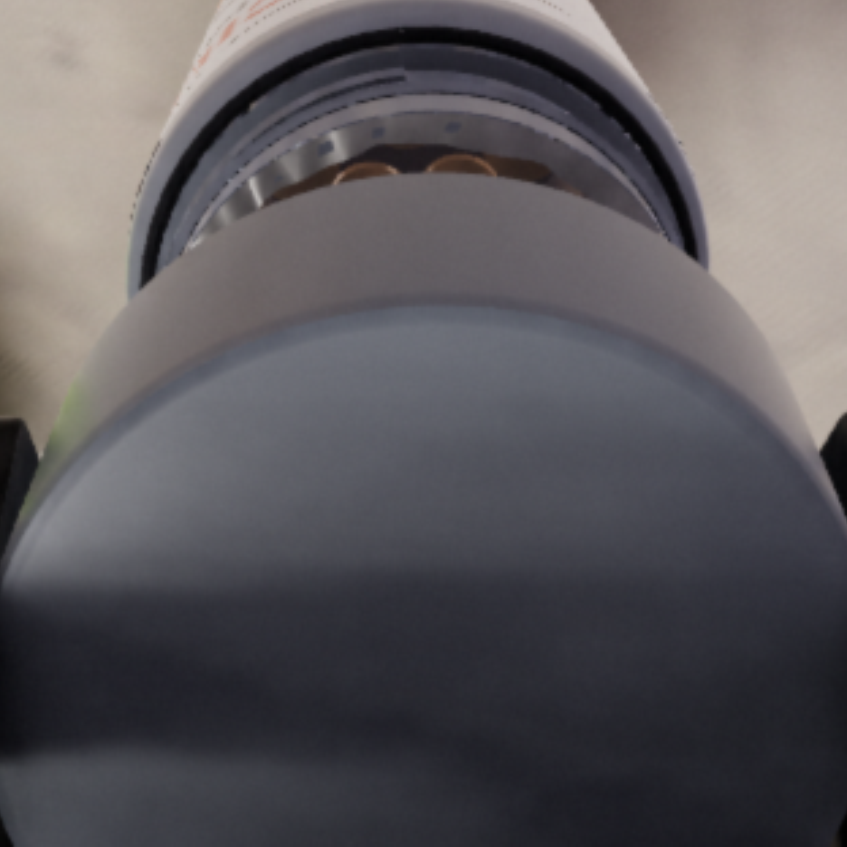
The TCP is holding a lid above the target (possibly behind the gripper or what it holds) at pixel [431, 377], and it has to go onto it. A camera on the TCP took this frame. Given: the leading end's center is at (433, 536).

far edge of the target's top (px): (451, 626)
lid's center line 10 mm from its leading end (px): (435, 629)
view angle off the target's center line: 22°
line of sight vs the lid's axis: 31°
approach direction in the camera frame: [-0.10, -0.21, 0.97]
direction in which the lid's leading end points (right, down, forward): [-0.07, -0.29, 0.95]
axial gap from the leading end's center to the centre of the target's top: 21.3 mm
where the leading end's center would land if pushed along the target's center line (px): (424, 403)
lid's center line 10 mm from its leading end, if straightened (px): (439, 617)
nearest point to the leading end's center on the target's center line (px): (442, 506)
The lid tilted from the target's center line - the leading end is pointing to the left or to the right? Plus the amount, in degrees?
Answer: 2° right
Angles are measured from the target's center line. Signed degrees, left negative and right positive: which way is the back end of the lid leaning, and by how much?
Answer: -2°
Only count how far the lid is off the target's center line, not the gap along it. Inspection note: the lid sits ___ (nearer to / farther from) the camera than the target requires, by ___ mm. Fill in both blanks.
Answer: Farther from, 2.0 mm
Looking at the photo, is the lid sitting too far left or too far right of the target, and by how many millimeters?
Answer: Too far left, 0.7 mm
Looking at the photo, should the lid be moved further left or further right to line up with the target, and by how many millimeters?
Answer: Further right, 0.7 mm
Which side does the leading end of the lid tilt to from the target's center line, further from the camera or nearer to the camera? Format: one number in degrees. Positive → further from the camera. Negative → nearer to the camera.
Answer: -4
